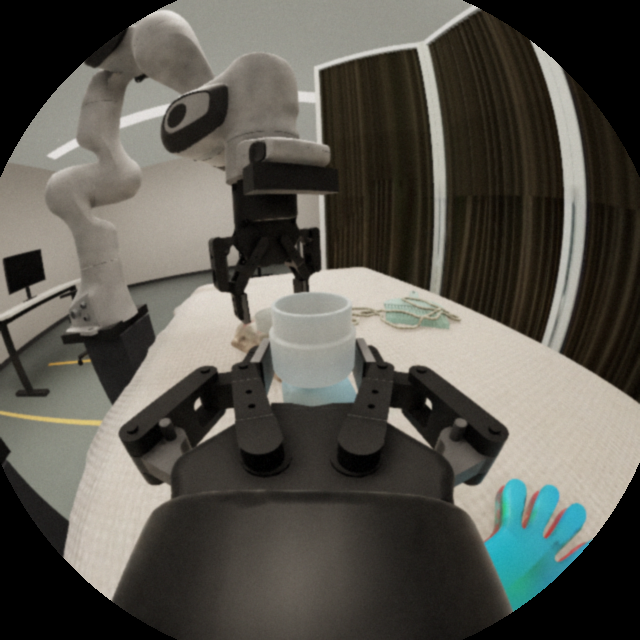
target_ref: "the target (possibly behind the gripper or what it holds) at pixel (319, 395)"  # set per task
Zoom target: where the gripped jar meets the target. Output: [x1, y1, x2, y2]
[210, 250, 440, 480]
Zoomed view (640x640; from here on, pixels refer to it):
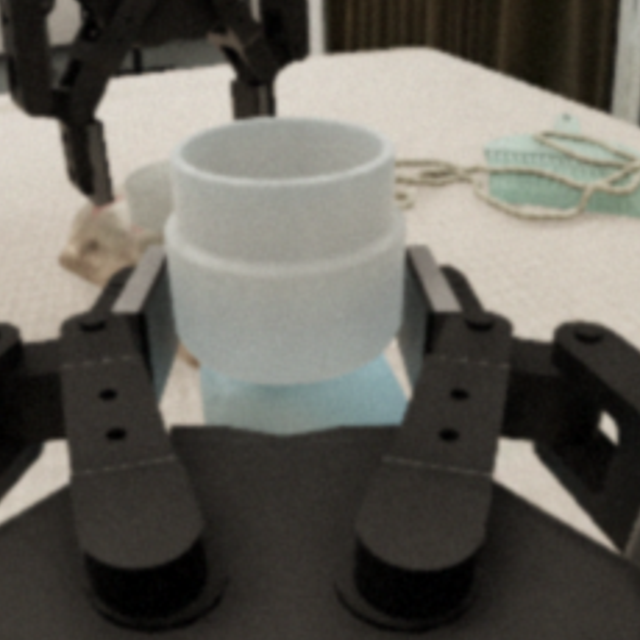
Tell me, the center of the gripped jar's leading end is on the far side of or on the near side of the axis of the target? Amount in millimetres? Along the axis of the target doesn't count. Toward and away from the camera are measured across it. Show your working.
Bottom at (288, 319), target at (305, 404)
Gap along the axis ≈ 27.8 mm
Pushed straight on, it lands at (294, 413)
Its miss has a component of 8.3 px to the near side
Scale that way ≈ 2.57 px/mm
Offset = 8.3 / 2.57 = 3.2 mm
Answer: Near side, 3.2 mm
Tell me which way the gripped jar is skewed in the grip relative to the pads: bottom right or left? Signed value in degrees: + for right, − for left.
1
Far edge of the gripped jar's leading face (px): (286, 268)
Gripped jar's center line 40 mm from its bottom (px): (282, 148)
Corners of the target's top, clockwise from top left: (199, 361), (376, 337), (433, 451), (211, 488)
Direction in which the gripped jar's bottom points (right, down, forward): [0.02, 0.93, 0.36]
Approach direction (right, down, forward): [0.04, 0.93, 0.38]
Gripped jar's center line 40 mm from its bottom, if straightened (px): (278, 149)
